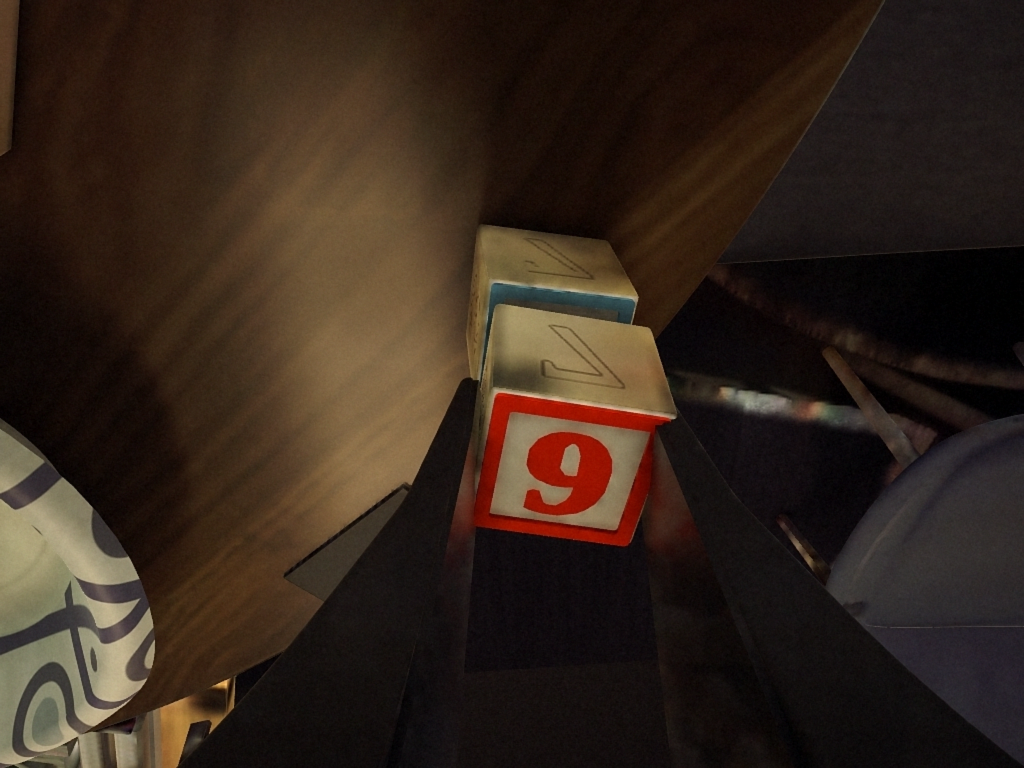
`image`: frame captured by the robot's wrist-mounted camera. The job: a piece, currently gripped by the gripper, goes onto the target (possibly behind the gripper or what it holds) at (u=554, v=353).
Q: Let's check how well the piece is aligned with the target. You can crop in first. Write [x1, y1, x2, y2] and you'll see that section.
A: [380, 240, 750, 610]
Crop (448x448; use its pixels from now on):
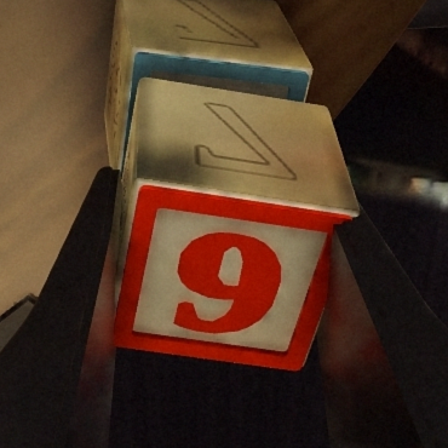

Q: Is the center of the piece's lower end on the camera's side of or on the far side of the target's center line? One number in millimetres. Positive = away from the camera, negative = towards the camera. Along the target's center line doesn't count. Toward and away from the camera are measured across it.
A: 2.5

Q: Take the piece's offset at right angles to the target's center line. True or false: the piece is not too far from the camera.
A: False

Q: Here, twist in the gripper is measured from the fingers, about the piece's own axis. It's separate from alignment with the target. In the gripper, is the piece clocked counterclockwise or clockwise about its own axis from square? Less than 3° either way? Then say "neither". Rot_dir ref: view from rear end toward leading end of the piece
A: clockwise

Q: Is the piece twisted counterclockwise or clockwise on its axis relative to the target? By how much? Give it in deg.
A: 0.7° clockwise

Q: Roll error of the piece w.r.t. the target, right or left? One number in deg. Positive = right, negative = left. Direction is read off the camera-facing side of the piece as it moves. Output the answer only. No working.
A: 0.7

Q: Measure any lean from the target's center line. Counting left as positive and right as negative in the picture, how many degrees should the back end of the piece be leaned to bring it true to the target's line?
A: -5.0°

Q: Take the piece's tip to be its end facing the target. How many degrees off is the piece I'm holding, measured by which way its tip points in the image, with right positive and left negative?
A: 5.0°

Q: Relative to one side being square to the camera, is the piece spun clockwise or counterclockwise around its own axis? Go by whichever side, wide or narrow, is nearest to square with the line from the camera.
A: clockwise

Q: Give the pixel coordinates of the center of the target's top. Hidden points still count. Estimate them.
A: (210, 137)

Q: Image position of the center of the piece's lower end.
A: (216, 168)

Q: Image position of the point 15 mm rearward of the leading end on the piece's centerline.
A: (219, 226)

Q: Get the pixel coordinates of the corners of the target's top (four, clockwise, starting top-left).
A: (135, 53), (315, 71), (277, 211), (113, 198)

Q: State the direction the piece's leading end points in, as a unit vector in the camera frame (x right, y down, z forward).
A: [0.02, -0.57, 0.82]

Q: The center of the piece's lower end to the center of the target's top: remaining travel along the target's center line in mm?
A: 5.5 mm

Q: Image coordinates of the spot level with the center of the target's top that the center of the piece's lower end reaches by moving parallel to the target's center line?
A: (212, 150)

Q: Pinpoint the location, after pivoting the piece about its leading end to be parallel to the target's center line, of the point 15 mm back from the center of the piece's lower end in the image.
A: (228, 225)
